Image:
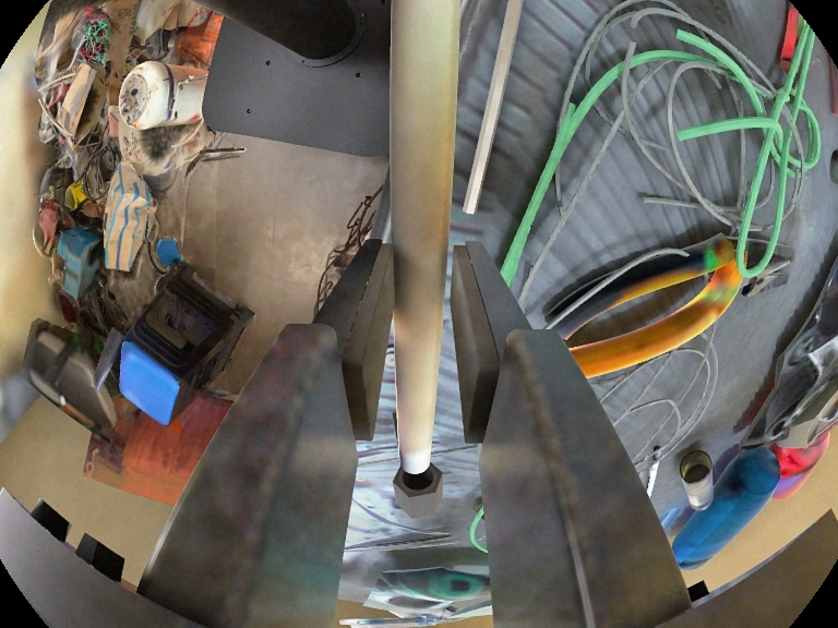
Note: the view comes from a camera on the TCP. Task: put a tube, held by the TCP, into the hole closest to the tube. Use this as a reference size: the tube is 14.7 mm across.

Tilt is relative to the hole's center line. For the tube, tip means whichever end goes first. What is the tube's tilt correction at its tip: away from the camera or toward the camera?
The tip needs 6° toward the camera.
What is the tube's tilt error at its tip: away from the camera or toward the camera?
The tip is off by 6° away from the camera.
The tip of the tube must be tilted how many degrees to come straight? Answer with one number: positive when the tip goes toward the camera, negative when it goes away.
+6°
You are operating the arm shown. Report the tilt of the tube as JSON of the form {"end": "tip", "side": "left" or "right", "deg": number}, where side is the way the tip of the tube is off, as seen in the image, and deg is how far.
{"end": "tip", "side": "left", "deg": 3}
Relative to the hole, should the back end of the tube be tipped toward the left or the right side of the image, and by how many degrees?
Toward the left side, 3 degrees
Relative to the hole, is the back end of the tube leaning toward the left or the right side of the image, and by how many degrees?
Toward the right side, 3 degrees
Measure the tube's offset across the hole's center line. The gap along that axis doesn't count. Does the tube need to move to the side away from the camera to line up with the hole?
No
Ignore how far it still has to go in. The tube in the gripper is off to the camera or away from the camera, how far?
Away from the camera, 2.3 mm.
